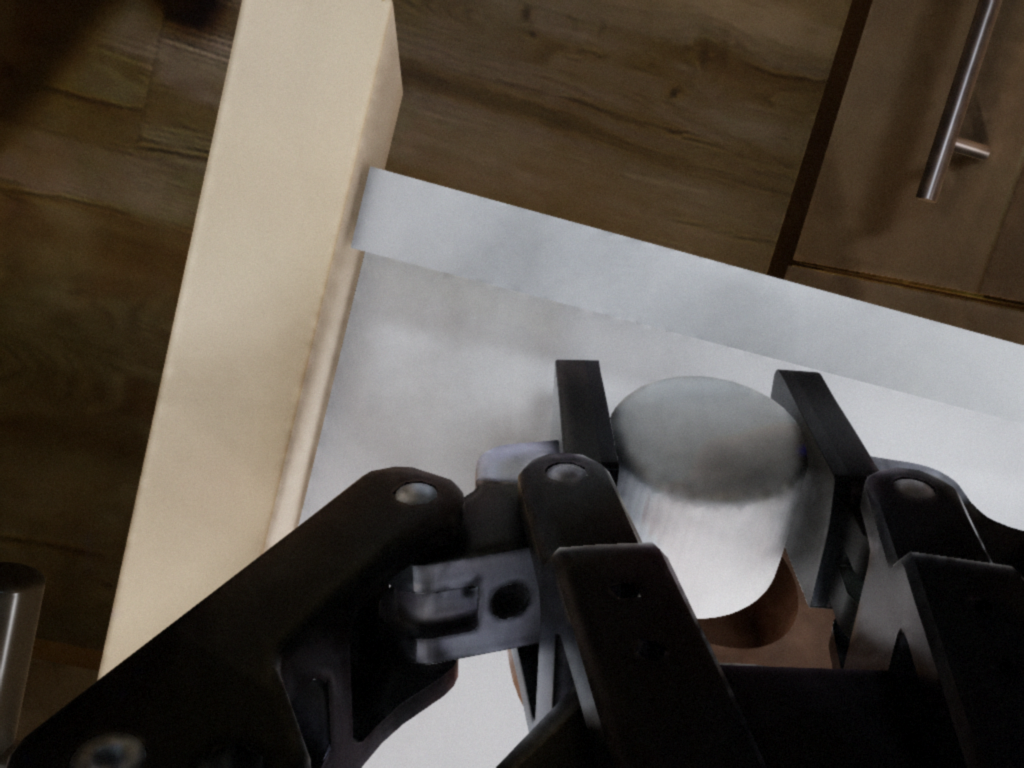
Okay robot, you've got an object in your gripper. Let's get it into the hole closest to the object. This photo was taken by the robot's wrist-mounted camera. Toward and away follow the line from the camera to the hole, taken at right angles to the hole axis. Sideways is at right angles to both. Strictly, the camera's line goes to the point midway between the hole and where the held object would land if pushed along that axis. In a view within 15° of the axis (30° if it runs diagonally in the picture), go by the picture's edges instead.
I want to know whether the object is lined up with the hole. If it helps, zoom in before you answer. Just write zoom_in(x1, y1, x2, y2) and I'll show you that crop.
zoom_in(420, 350, 820, 750)
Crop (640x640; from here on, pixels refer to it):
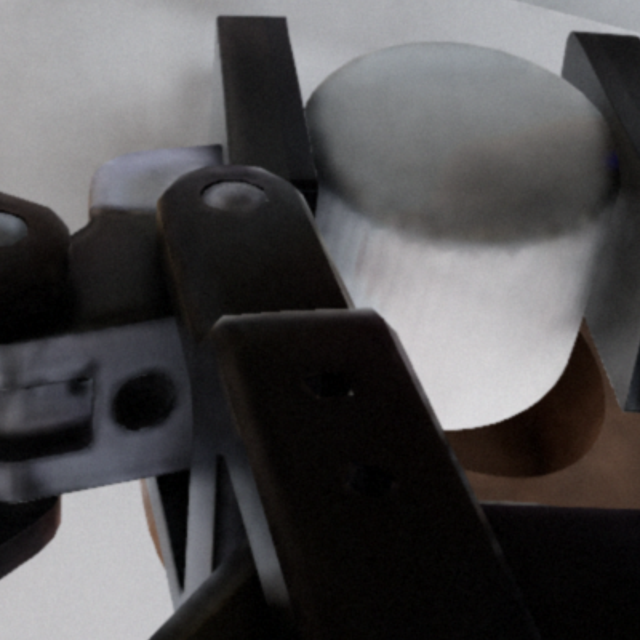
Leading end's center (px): [418, 308]
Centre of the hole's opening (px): [461, 347]
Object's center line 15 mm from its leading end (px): [439, 197]
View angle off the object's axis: 45°
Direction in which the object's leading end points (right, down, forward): [-0.03, 0.80, 0.60]
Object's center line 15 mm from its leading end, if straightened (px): [476, 201]
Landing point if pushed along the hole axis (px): [402, 338]
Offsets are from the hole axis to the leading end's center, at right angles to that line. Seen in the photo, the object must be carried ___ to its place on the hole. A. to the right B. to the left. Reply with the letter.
A
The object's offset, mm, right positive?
-6 mm
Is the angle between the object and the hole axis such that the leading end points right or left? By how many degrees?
12° right
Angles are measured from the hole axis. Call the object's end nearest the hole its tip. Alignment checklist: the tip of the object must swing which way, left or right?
left
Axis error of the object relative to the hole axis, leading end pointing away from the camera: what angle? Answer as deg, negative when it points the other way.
+7
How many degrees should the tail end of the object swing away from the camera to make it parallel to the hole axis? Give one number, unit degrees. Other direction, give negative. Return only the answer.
+7
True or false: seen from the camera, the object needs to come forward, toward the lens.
False
